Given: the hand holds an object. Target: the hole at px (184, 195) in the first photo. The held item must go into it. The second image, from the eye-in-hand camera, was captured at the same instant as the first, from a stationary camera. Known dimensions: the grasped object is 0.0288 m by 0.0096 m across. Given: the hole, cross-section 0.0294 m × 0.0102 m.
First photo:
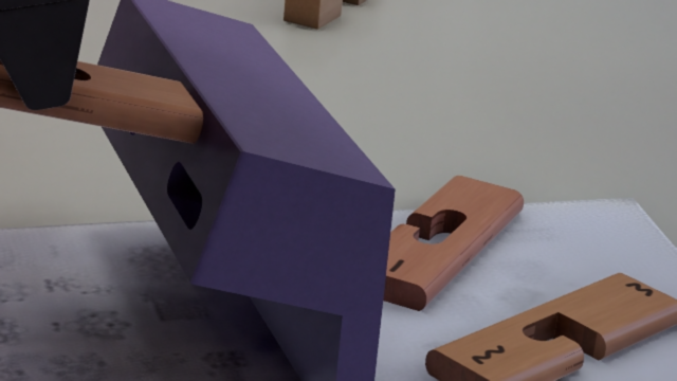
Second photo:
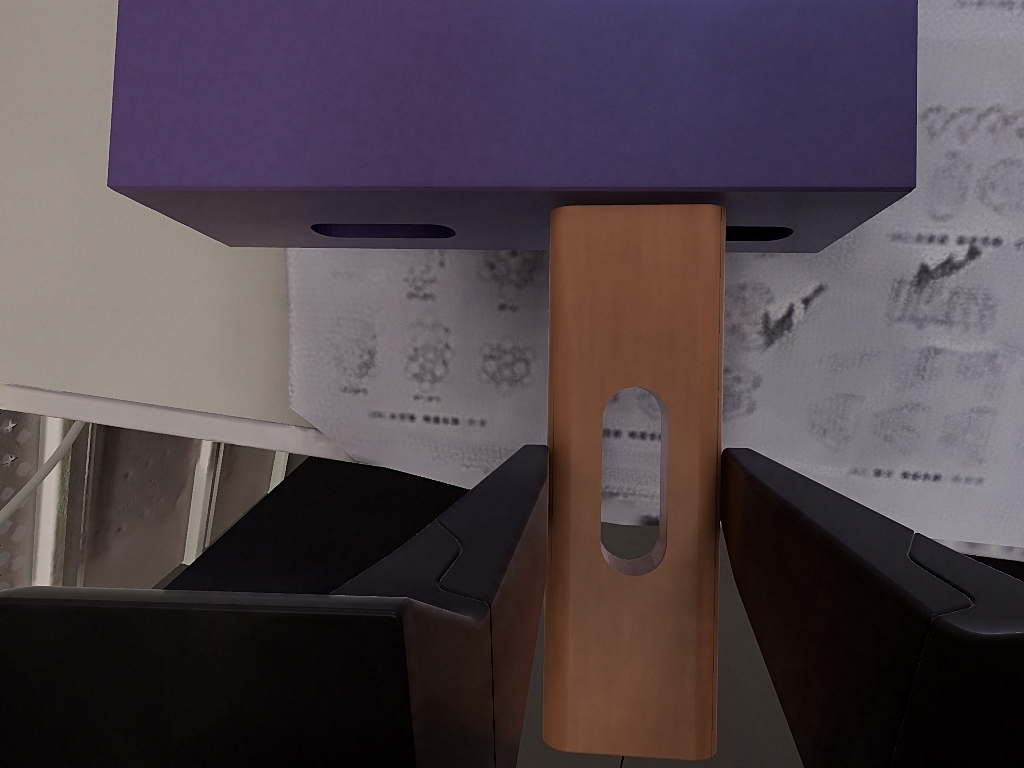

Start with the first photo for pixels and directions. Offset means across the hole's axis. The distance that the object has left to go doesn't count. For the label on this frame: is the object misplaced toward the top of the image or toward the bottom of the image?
Top
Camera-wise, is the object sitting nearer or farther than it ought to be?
farther
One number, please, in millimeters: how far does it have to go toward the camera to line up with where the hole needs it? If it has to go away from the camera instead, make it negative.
+9.5 mm
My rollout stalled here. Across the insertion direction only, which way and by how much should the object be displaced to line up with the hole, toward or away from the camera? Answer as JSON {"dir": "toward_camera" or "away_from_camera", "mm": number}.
{"dir": "toward_camera", "mm": 9.5}
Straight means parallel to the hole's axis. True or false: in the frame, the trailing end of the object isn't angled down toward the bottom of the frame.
False
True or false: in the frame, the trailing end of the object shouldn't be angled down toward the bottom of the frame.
True
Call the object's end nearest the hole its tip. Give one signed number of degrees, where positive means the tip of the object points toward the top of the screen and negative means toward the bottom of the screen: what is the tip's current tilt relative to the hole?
3.1
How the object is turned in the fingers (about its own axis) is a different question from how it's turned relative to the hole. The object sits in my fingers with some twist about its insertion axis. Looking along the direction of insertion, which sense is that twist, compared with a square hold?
Counterclockwise
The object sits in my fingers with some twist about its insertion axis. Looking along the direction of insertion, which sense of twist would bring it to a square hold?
Clockwise
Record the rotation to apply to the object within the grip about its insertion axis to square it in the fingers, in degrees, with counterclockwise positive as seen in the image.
-1.8°
